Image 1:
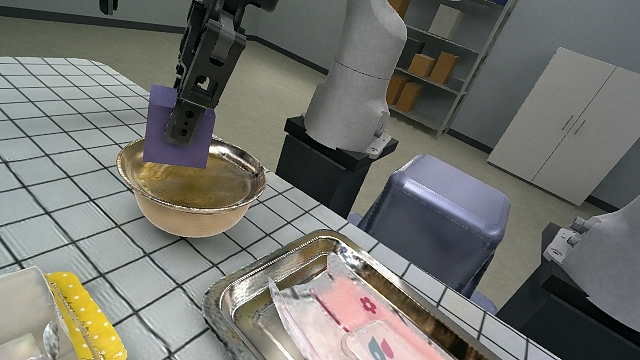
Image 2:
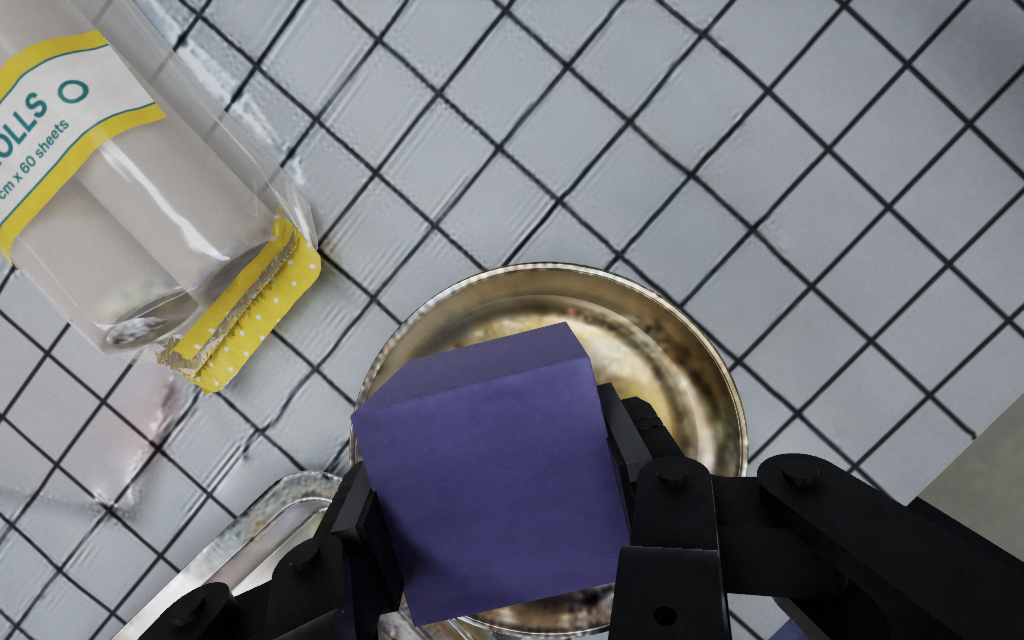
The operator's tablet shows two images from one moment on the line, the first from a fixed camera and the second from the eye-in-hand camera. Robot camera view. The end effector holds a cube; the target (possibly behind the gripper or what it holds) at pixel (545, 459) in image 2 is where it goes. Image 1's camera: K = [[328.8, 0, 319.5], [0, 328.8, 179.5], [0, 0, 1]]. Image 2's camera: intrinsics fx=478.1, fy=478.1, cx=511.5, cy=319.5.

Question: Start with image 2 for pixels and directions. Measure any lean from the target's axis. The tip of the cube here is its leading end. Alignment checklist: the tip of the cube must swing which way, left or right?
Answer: right

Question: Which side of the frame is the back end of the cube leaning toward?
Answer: Right

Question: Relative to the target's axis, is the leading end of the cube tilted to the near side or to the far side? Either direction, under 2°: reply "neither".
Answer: neither

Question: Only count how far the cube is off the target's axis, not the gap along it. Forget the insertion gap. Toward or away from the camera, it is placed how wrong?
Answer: Too much toward the camera

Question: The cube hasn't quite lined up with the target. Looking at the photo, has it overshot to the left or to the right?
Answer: It has overshot to the left.

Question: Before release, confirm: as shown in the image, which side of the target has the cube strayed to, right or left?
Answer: Left
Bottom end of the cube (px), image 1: [175, 152]
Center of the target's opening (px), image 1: [198, 166]
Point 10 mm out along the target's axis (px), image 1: [200, 157]
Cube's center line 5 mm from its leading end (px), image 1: [175, 147]
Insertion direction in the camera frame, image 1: [-0.30, 0.82, 0.48]
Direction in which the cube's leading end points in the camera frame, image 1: [-0.33, 0.85, 0.42]
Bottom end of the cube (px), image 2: [505, 417]
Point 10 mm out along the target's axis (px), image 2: [544, 471]
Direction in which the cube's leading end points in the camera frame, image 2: [0.01, -0.14, 0.99]
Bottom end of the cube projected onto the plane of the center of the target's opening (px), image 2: [509, 401]
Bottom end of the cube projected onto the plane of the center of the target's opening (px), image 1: [173, 167]
